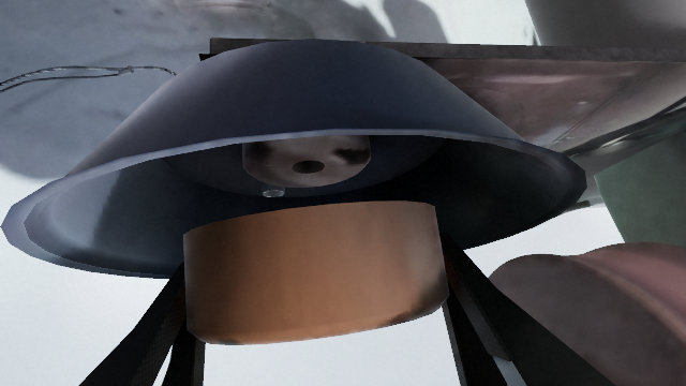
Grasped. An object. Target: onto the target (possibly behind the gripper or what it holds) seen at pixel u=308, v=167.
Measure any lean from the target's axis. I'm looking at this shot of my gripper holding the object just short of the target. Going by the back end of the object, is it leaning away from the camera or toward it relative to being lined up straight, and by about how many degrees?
Away from the camera, 8°
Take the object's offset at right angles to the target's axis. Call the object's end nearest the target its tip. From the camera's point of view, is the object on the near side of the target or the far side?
The near side.
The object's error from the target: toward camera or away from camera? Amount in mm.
Toward camera, 7 mm.
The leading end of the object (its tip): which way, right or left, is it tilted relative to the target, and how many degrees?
Left, 2°
